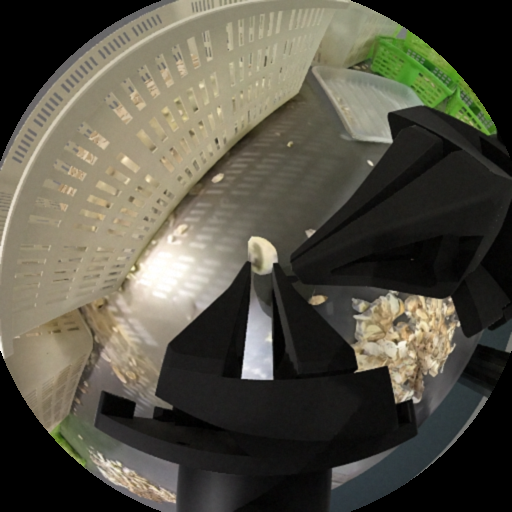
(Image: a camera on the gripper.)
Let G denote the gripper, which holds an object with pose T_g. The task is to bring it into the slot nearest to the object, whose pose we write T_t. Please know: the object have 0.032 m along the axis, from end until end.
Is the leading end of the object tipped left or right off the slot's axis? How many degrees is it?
Right, 1°

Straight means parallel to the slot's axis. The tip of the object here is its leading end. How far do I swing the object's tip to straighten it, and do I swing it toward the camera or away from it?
11°, away from the camera

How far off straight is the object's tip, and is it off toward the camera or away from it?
11°, toward the camera

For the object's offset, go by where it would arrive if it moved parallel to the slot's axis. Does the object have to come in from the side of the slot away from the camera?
No

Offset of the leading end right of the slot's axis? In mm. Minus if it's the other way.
-13.8

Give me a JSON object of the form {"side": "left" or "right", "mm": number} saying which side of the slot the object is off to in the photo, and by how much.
{"side": "left", "mm": 13.8}
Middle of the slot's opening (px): (284, 279)
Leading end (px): (264, 273)
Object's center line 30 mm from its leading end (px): (258, 238)
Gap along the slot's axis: 23.4 mm
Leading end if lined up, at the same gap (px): (285, 264)
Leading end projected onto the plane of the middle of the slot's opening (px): (267, 288)
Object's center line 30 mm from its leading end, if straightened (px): (260, 246)
